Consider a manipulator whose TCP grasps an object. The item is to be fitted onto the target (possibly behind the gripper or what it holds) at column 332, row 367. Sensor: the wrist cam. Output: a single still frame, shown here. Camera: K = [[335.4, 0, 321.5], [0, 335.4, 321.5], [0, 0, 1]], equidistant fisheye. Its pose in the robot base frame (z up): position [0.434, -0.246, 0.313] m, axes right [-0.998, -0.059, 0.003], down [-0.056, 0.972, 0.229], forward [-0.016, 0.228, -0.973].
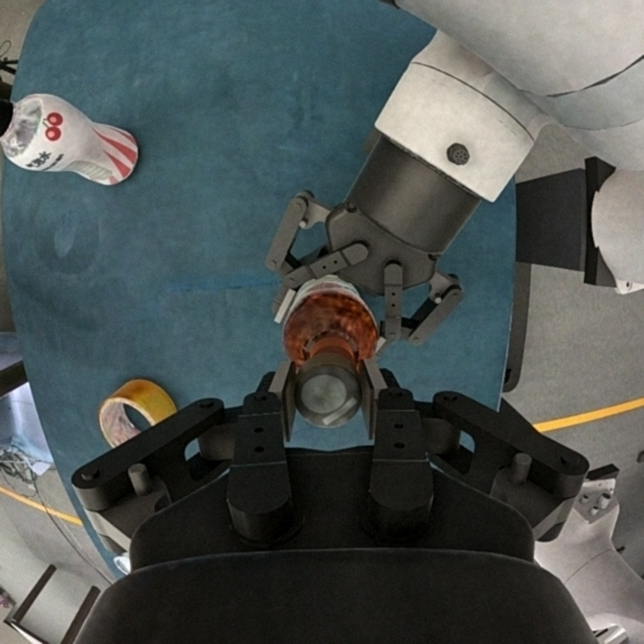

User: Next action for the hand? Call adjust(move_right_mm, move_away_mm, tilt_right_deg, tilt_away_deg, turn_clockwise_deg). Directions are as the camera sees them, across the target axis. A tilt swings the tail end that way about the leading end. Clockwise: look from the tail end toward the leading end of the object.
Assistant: adjust(2.9, 0.5, 0, 5, 0)

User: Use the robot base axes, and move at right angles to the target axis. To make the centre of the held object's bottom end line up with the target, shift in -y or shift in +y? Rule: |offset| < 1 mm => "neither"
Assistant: neither

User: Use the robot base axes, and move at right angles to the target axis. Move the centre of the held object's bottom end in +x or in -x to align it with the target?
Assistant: -x

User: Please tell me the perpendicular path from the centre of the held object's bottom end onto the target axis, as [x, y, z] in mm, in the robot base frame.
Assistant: [-2.9, 0.1, 0.0]

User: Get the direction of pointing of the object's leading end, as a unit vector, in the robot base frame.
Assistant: [-0.01, 0.09, -1.00]
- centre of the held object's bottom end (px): (327, 384)
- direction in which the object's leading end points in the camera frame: [0.00, -0.14, 0.99]
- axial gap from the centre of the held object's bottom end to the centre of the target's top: 23.0 mm
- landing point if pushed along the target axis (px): (326, 367)
